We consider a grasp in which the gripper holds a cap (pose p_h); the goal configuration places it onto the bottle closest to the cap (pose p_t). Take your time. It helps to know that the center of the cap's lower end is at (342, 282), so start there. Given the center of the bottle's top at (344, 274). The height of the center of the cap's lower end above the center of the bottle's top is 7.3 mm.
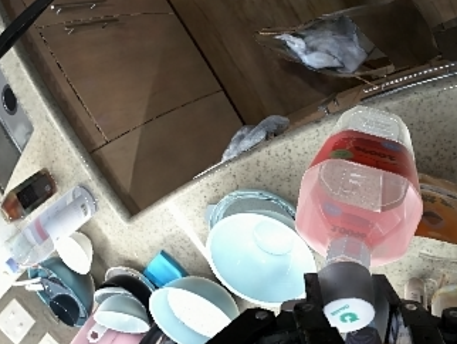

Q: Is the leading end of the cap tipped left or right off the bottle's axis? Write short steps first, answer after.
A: Leading end at (342, 282)
20 mm back along its center line: (346, 311)
If it were straight, that would be at (336, 308)
The difference has a component of 10.1 px right
At about 1.96 px/mm, that's 10.1 / 1.96 = 5.2 mm
Its rear end leans asin(5.2 / 20) = 15° that way, so its leading end points left
Final answer: left
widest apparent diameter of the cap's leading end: 59 px
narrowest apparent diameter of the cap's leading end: 40 px
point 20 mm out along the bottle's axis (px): (338, 298)
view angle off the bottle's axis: 41°
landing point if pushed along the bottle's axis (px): (344, 274)
